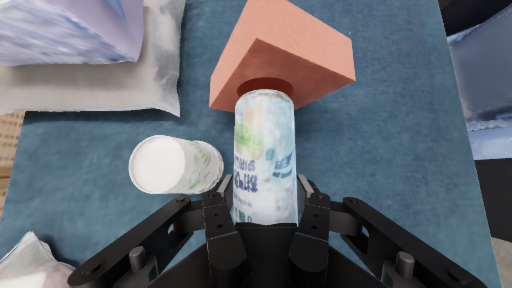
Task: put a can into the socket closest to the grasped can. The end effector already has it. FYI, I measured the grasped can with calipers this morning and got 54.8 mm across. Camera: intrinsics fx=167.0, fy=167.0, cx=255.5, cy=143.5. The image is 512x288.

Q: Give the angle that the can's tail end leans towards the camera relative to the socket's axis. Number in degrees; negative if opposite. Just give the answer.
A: 0
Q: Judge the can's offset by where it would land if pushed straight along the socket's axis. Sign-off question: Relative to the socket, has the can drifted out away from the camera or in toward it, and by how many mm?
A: In toward the camera, 8.7 mm
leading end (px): (264, 101)
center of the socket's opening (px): (265, 93)
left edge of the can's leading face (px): (239, 101)
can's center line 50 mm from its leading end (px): (264, 152)
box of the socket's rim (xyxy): [236, 77, 294, 104]
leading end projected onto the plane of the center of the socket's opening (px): (264, 89)
